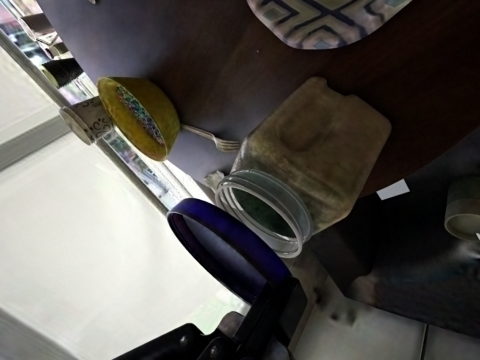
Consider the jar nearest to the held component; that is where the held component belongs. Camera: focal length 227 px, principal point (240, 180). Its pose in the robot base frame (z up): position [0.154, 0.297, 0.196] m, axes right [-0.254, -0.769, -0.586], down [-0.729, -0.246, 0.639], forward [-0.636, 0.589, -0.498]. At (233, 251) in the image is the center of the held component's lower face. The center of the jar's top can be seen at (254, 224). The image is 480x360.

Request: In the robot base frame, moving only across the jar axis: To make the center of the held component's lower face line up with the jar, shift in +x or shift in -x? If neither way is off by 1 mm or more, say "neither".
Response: -x
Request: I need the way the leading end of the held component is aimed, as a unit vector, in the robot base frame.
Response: [-0.01, -0.01, -1.00]
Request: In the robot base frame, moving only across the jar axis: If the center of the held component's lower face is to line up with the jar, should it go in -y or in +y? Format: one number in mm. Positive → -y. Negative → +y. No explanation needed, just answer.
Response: -10
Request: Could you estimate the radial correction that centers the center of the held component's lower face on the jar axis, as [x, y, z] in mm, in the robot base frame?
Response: [-15.7, 10.1, 0.0]
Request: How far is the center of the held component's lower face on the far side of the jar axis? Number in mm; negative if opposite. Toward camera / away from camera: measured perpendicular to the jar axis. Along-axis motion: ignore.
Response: -19
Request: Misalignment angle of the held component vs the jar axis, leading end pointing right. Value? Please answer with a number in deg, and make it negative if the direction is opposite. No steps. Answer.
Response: 1
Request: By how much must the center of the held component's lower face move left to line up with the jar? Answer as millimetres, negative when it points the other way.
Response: 0
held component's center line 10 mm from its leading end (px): (224, 263)
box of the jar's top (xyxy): [214, 185, 301, 258]
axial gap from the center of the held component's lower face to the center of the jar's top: 33 mm
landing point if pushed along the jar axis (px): (260, 216)
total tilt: 1°
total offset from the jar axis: 19 mm
